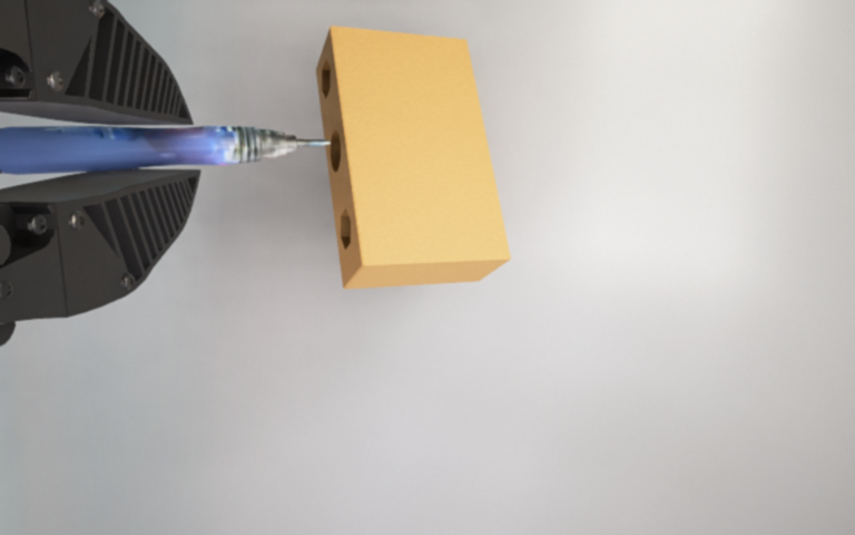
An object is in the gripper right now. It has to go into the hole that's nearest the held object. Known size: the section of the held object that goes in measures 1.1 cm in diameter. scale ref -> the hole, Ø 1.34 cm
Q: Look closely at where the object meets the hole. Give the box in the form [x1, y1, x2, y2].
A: [160, 20, 390, 250]
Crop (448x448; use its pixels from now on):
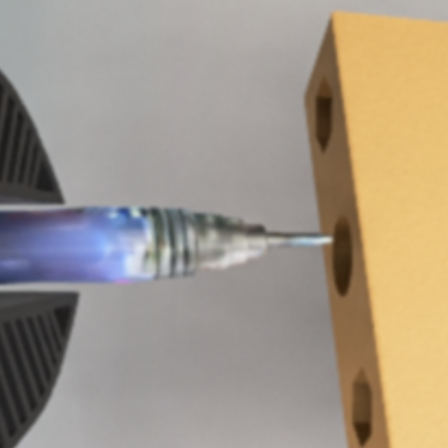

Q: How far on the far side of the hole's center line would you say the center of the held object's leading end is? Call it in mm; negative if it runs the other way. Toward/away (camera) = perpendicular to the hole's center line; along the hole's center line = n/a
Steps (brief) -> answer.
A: Leading end at [332, 239], hole at [342, 256]
Gap along the axis ≈ 3.4 mm
Pushed straight in, it lands at [353, 239]
Its miss has a component of 11.2 px nearer to the camera
Scale that way ≈ 1.55 px/mm
Offset = 11.2 / 1.55 = 7.2 mm
Final answer: -7.2

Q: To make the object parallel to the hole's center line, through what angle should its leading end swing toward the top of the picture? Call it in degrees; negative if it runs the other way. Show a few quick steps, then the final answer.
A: Leading end at [332, 239]
30 mm back along its center line: [137, 244]
If it were straight, that would be at [136, 233]
The difference has a component of 10.9 px toward the bottom of the picture
At about 6.81 px/mm, that's 10.9 / 6.81 = 1.6 mm
Its rear end leans asin(1.6 / 30) = 3° that way, so its leading end points toward the top of the picture
Final answer: -3

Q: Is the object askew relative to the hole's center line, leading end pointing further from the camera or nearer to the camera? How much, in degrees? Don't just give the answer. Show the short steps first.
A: If it were straight, the object would be seen about 76° from end-on
It's seen about 74° from end-on
Its rear end leans 76 - 74 = 2° nearer to the camera, so its leading end points further from the camera
Final answer: 2° further
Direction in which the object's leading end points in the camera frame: [0.91, -0.11, 0.41]
